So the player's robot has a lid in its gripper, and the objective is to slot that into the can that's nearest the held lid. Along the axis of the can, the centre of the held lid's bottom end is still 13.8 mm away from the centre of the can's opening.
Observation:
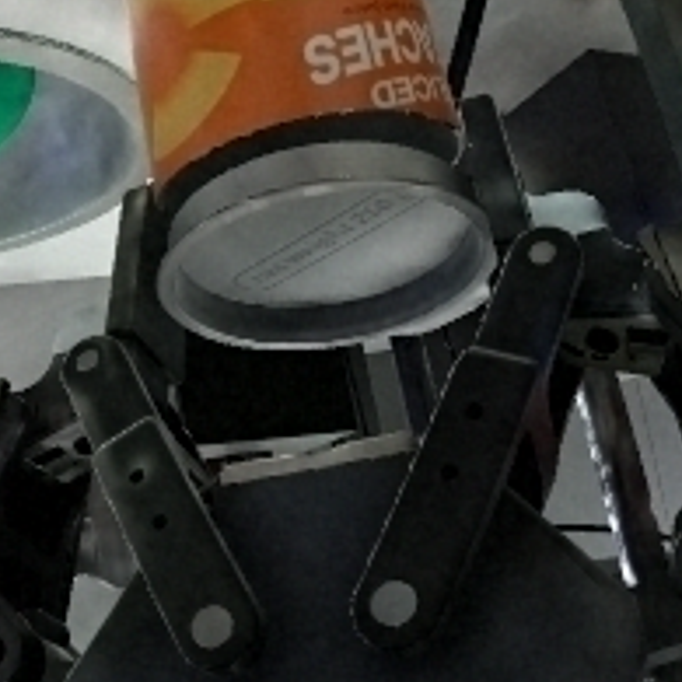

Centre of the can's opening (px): [312, 180]
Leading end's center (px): [324, 235]
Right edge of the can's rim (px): [460, 149]
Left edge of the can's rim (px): [164, 214]
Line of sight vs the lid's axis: 60.0 deg
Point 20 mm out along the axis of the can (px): [332, 273]
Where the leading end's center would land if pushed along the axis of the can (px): [310, 170]
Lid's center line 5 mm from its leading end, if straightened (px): [329, 259]
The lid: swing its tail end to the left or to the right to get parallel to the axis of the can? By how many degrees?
3.0 deg right
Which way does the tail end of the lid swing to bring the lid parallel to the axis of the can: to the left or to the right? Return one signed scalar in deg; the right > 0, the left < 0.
3.0
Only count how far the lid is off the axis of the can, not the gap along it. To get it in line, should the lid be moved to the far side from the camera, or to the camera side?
To the far side from the camera, 6.0 mm.
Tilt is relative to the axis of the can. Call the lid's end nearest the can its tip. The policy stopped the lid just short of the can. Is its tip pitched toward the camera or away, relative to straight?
Its tip is pitched away from the camera.
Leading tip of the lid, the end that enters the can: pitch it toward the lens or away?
Toward the lens
